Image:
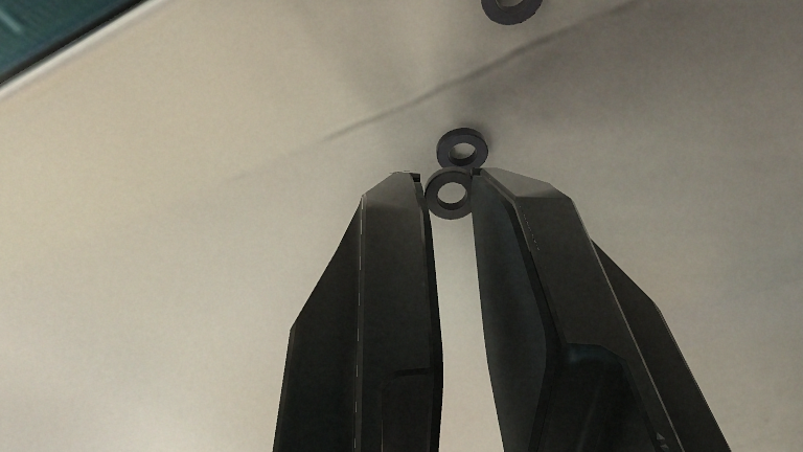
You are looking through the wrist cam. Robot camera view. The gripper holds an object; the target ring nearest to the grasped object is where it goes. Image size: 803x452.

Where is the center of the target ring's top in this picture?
(462, 154)
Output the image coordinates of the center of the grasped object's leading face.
(451, 190)
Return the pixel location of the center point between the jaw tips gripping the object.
(450, 182)
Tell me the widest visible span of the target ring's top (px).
52 px
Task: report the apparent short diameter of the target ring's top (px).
40 px
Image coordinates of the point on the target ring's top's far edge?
(465, 174)
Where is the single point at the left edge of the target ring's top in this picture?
(436, 159)
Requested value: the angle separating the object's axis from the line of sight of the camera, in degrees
28.0°
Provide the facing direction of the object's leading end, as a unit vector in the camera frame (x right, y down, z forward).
[-0.02, -0.51, 0.86]
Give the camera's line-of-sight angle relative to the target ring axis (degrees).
39.1°
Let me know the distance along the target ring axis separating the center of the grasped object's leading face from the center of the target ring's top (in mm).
9.0 mm
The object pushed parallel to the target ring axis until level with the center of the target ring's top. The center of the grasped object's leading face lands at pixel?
(446, 157)
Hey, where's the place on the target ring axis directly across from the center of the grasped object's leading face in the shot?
(468, 187)
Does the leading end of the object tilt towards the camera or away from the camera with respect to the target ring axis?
away
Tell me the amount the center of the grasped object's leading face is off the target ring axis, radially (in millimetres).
3.0 mm
